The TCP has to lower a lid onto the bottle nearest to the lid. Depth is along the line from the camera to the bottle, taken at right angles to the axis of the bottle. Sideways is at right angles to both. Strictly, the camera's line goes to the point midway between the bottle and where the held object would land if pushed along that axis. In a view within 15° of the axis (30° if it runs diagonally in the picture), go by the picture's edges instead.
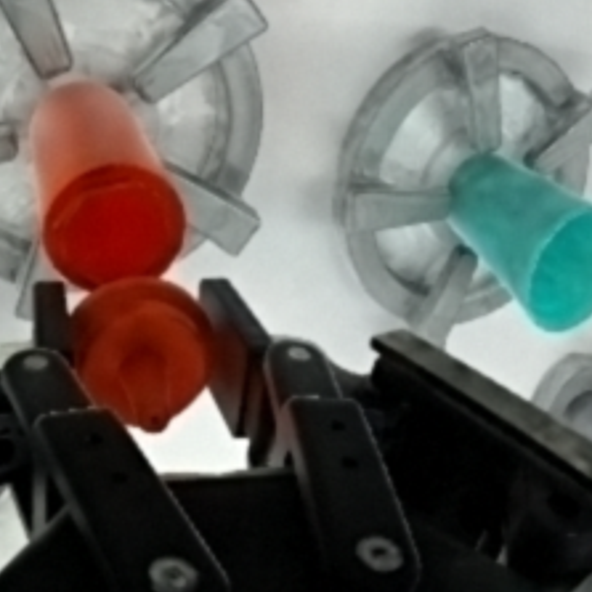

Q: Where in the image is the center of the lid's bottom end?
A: x=136, y=348
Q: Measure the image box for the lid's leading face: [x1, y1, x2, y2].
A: [59, 274, 211, 415]
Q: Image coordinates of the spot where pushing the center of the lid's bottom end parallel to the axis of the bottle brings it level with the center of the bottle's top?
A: x=124, y=307
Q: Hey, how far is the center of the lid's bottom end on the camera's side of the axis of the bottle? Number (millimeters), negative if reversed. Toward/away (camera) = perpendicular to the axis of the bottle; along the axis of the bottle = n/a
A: -18.5
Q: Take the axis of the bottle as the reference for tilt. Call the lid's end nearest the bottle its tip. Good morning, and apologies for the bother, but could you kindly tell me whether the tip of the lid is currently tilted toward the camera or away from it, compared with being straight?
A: Away
